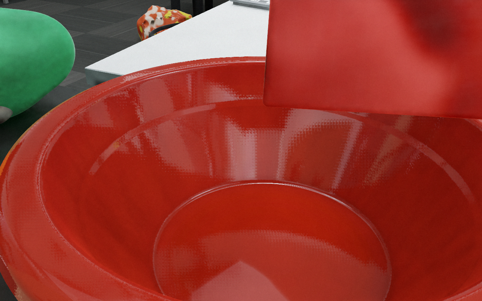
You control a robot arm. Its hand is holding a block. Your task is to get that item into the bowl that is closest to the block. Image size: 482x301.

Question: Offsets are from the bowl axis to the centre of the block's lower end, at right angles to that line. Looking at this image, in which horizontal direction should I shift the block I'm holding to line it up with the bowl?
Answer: To the left.

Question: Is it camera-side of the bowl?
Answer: Yes.

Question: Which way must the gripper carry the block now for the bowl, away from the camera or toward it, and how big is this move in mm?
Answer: Away from the camera, 24 mm.

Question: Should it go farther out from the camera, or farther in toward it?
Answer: Farther out from the camera, 24 mm.
